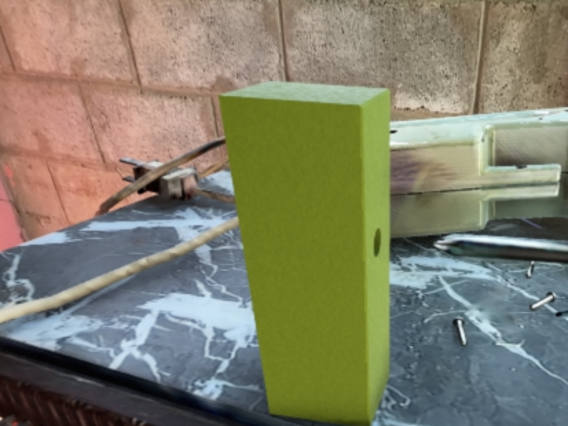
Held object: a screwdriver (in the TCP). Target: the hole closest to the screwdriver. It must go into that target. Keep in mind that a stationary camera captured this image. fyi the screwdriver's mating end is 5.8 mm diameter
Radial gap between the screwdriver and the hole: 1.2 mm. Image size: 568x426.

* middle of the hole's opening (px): (377,242)
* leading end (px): (433,243)
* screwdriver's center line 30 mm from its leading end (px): (549,251)
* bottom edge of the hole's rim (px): (376,257)
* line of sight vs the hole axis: 77°
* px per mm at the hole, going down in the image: 3.6
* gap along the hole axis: 17 mm
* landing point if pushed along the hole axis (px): (371,236)
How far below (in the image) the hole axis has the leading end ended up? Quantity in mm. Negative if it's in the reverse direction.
-1
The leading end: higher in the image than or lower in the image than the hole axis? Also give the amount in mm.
higher, 1 mm
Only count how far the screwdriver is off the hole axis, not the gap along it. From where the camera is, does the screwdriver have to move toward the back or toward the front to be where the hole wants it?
back
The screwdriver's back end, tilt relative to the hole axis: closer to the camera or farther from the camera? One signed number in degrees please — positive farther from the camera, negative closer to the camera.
7
